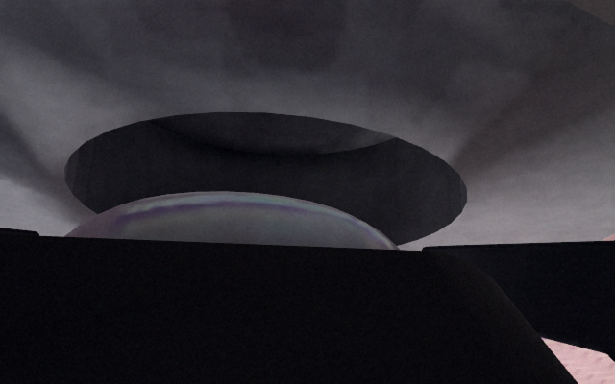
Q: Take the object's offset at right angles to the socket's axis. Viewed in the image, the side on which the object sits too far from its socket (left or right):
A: Left
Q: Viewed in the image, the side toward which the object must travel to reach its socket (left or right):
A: Right
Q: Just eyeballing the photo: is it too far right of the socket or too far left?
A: It's too far left.
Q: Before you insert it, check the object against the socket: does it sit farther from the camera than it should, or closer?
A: Farther
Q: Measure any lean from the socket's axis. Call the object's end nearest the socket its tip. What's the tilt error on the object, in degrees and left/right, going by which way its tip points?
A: 1.9° left
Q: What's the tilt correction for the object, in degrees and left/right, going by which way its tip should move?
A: 1.9° right
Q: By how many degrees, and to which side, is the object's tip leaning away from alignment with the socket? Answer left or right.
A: 1.9 degrees, left
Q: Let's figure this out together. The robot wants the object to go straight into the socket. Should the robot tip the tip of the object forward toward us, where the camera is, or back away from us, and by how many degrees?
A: Forward toward us, 1.6 degrees.
